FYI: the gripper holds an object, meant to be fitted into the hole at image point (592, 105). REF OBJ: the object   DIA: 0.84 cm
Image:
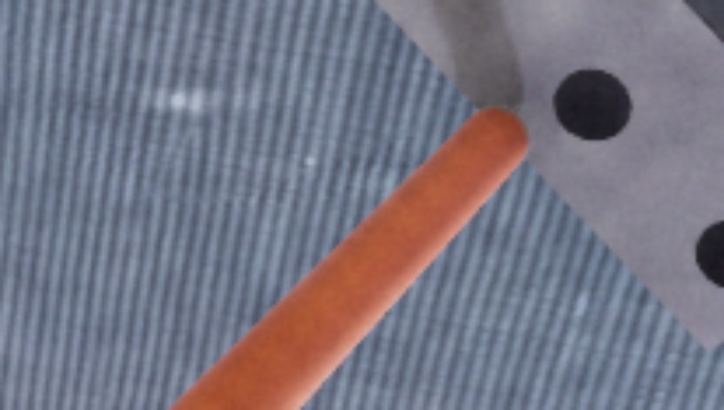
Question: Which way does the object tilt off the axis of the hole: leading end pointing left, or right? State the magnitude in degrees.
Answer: 6° right
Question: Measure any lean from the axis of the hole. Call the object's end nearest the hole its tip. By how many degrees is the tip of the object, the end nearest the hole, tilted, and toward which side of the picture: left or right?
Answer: 6° to the right
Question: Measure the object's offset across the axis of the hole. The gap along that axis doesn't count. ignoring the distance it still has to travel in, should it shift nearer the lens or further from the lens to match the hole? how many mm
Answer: nearer the lens, 7.8 mm
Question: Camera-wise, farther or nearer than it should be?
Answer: Farther
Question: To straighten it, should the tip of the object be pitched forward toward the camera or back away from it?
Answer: The tip should be pitched forward toward the camera.
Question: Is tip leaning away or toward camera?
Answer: away
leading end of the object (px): [499, 135]
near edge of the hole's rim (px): [608, 72]
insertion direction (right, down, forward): [0.35, -0.33, 0.88]
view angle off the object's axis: 22°
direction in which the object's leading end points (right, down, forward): [0.43, -0.25, 0.87]
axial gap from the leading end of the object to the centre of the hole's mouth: 3.2 mm
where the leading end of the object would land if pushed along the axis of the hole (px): [504, 126]
